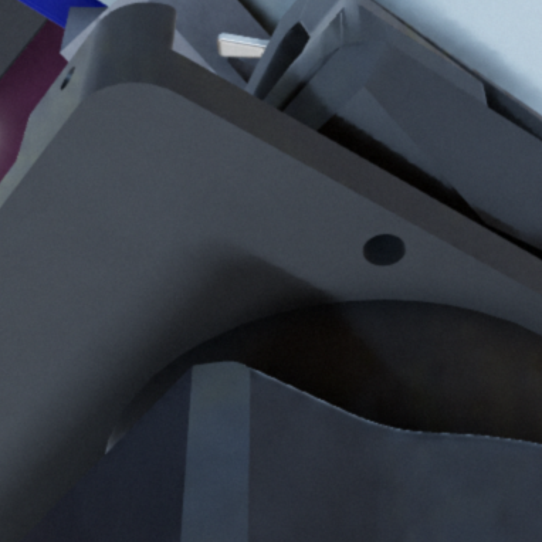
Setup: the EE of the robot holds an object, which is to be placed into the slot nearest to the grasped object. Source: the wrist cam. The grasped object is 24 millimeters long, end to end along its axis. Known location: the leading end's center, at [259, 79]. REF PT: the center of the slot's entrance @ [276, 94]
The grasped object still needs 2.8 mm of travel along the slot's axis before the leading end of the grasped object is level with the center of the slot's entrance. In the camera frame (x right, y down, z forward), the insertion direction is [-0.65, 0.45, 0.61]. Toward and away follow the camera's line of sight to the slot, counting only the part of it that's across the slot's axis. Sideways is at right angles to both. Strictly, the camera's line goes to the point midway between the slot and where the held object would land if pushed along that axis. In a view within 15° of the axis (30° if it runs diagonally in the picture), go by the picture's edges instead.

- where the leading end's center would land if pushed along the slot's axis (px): [250, 86]
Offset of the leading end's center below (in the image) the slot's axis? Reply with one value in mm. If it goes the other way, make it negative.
-4.3
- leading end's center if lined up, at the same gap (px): [285, 88]
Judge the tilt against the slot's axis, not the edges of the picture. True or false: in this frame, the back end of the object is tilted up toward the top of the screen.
True
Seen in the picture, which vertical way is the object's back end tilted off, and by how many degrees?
Up, 3°
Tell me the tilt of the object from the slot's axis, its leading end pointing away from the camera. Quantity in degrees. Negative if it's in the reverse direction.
5
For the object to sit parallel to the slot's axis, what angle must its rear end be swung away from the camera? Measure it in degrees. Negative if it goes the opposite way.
5
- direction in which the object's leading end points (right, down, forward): [-0.58, 0.45, 0.68]
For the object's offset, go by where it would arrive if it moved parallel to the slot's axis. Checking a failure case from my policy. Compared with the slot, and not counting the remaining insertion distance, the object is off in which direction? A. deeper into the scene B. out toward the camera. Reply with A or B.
B
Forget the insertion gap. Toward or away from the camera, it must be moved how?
Away from the camera
